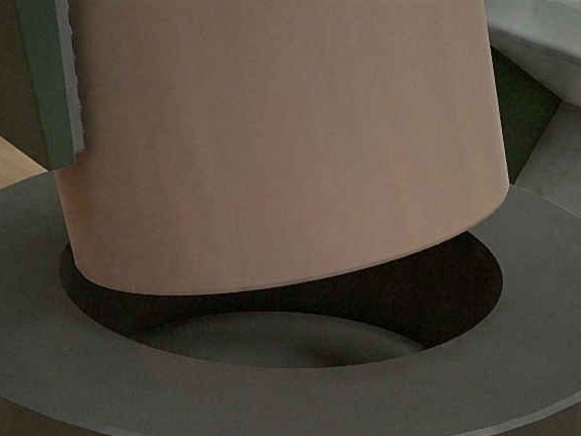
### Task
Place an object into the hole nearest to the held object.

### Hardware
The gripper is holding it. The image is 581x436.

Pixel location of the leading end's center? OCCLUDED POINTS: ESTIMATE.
(291, 220)
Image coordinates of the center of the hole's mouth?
(281, 263)
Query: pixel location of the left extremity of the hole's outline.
(60, 255)
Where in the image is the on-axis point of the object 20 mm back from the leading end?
(271, 112)
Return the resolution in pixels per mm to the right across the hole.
5.4
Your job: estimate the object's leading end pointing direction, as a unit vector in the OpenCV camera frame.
[0.18, 0.94, 0.30]
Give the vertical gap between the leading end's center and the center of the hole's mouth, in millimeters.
10 mm
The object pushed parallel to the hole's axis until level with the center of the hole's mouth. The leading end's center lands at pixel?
(289, 271)
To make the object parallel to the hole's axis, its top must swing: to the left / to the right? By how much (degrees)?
right, 12°
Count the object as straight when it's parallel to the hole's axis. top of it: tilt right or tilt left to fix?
right
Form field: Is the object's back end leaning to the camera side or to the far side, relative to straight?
The back end leans 8° to the far side.
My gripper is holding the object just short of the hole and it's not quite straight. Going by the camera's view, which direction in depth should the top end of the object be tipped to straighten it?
Toward the camera
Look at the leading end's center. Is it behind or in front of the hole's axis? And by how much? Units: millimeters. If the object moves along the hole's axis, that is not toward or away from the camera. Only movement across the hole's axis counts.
in front, 3 mm
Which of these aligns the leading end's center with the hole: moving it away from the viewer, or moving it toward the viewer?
away
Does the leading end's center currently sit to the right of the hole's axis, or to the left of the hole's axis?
right
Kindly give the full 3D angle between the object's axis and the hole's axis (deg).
14°
